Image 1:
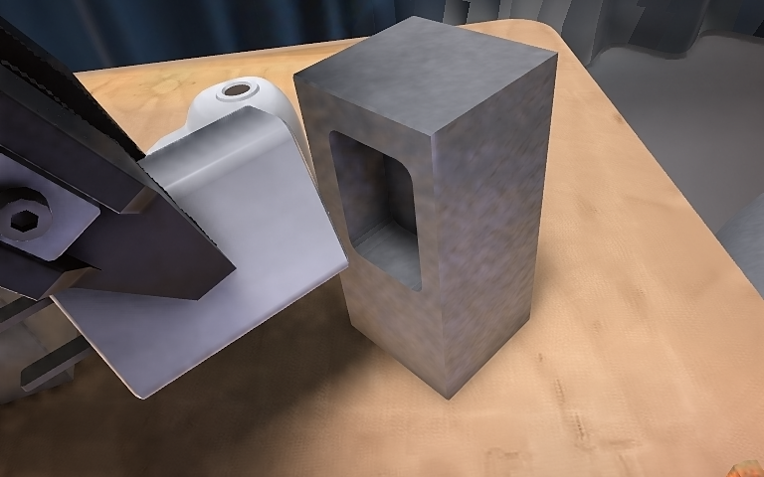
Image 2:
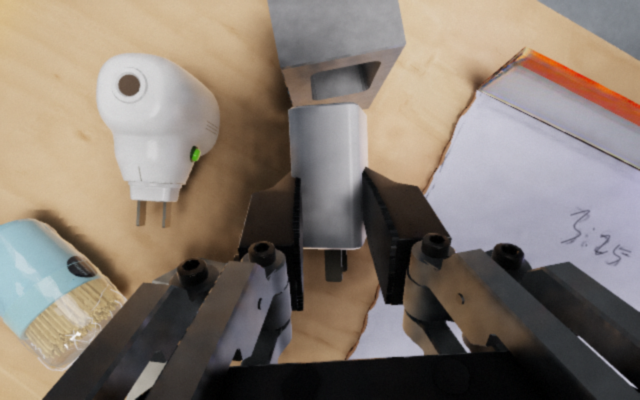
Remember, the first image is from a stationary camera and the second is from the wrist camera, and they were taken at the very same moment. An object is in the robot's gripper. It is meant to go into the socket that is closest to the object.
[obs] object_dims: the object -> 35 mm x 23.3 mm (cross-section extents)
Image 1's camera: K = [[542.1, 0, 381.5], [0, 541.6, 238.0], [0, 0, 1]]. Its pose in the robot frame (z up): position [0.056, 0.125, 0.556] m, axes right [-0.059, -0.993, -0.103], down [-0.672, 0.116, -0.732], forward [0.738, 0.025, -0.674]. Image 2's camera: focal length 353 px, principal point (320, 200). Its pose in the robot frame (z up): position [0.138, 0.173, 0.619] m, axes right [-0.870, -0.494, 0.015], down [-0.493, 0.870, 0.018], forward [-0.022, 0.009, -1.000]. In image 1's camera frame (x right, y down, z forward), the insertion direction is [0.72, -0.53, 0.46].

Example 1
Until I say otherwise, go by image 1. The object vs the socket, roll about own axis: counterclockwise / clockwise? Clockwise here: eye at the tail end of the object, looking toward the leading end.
counterclockwise
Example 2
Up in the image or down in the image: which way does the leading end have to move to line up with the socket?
down
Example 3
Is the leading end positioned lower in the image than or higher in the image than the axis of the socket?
higher
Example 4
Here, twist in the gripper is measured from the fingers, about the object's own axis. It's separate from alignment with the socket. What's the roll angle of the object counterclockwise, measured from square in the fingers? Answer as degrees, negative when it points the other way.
15
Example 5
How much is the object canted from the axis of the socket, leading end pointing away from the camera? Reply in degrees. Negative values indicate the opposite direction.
-10
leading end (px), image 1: (301, 185)
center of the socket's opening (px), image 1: (376, 214)
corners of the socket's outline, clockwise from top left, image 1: (325, 125), (410, 166), (423, 297), (351, 249)
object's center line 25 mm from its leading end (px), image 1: (193, 247)
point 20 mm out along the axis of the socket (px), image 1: (307, 263)
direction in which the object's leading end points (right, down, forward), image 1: [0.80, -0.52, 0.31]
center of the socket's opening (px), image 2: (342, 83)
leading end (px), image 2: (331, 110)
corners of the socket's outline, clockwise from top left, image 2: (310, 73), (382, 59), (368, 90), (312, 101)
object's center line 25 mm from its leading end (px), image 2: (333, 179)
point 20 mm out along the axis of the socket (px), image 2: (352, 132)
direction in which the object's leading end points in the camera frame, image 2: [-0.04, -0.99, -0.11]
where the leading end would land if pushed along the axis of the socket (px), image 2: (324, 76)
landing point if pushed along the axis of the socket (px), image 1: (346, 158)
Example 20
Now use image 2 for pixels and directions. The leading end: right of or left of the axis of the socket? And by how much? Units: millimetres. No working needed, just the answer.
6 mm left
